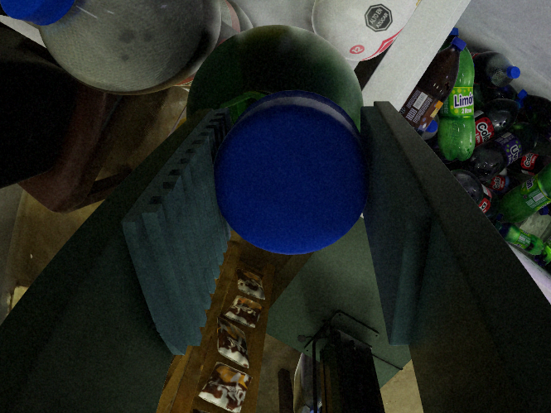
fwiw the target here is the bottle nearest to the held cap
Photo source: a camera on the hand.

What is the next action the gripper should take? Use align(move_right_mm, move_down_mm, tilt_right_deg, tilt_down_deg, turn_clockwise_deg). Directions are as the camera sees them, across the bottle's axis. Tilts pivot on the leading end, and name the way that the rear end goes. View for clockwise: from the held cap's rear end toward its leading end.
align(-15.4, -2.5, 1, -5, 0)
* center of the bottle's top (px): (249, 132)
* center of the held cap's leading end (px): (294, 159)
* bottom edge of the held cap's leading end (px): (296, 223)
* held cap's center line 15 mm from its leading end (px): (290, 181)
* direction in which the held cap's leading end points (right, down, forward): [-0.03, -0.39, 0.92]
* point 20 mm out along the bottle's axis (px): (238, 141)
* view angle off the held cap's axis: 15.8°

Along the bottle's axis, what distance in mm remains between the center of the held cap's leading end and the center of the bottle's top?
Hard to tell when looking along the axis: probably 29 to 42 mm. A look from the side would settle it.
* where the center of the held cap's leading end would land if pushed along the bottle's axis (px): (298, 139)
